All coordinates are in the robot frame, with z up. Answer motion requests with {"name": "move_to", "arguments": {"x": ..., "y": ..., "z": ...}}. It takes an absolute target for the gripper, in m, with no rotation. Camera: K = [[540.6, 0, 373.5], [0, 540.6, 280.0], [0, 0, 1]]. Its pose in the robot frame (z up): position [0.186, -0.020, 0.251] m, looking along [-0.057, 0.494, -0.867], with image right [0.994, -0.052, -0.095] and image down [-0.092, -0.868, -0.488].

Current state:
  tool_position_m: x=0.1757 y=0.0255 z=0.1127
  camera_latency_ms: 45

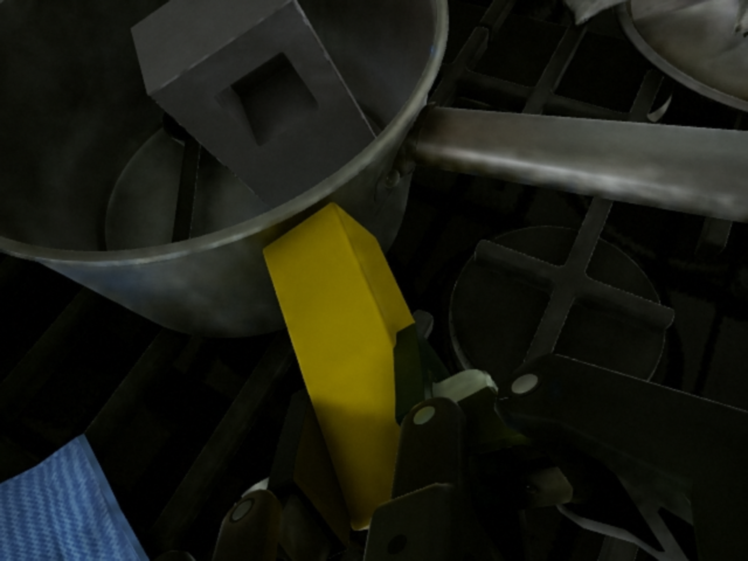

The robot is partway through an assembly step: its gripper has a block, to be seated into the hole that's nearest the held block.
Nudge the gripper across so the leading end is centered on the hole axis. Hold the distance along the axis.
{"name": "move_to", "arguments": {"x": 0.1779, "y": 0.0262, "z": 0.1146}}
